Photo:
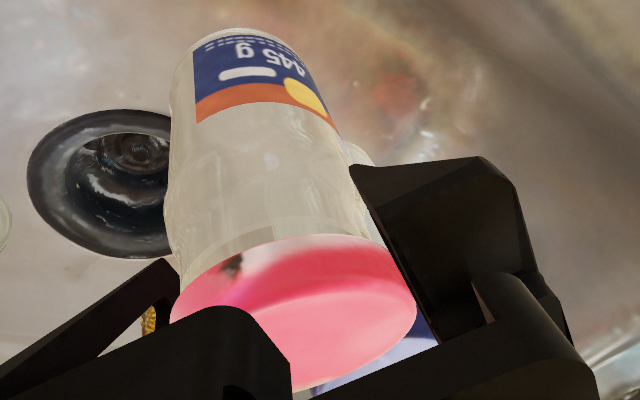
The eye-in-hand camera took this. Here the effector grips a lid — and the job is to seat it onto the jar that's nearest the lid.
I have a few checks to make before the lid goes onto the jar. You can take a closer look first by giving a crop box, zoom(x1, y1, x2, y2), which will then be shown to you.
zoom(90, 40, 450, 400)
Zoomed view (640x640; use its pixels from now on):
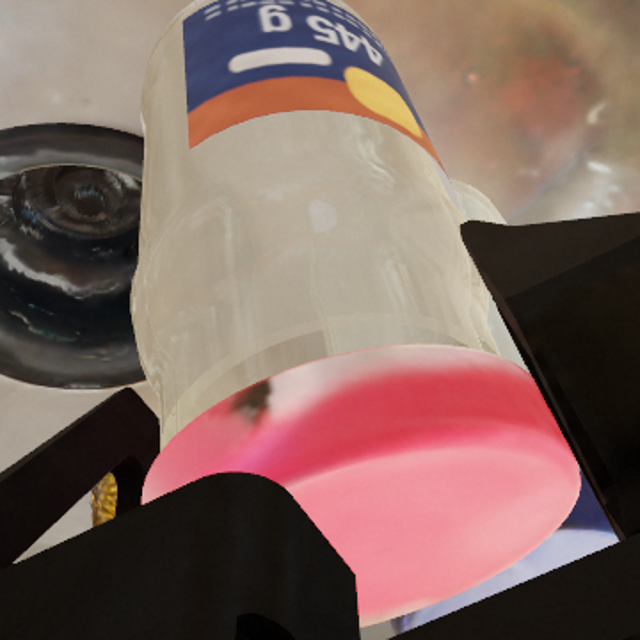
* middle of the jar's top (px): (345, 440)
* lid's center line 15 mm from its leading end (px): (371, 546)
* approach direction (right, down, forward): [-0.23, -0.65, 0.72]
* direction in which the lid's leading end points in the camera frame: [-0.25, -0.71, 0.65]
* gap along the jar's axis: 0.006 m
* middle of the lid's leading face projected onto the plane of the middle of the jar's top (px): (347, 440)
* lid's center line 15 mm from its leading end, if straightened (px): (369, 543)
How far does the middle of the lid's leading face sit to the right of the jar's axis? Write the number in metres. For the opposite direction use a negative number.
0.000
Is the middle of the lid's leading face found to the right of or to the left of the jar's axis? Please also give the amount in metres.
0.000 m
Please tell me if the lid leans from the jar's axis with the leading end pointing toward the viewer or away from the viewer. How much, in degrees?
toward, 5 degrees
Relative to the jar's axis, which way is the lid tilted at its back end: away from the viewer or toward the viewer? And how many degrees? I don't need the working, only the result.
away, 5 degrees
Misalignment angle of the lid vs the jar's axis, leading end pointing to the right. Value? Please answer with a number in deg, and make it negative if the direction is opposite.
-1
